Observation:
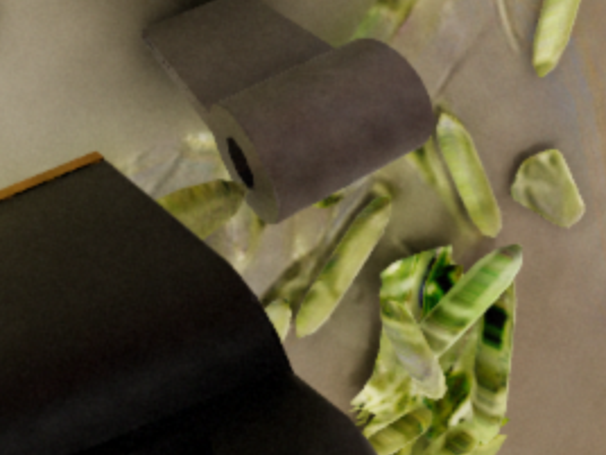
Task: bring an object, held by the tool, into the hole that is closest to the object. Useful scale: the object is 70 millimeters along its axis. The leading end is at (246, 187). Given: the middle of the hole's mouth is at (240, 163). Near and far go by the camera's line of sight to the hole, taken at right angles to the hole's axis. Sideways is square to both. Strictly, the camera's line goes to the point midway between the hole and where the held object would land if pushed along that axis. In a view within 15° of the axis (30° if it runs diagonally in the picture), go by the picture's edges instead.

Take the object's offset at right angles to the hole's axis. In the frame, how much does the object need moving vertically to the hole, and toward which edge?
5 mm, toward the top edge
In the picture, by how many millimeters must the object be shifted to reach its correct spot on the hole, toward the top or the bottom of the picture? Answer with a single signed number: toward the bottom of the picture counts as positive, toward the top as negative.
-5 mm
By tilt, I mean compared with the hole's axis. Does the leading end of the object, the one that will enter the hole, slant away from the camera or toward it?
toward
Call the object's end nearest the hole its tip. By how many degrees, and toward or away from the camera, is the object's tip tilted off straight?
4.6 degrees, toward the camera.
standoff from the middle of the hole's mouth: 1 mm
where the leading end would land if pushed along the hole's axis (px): (250, 184)
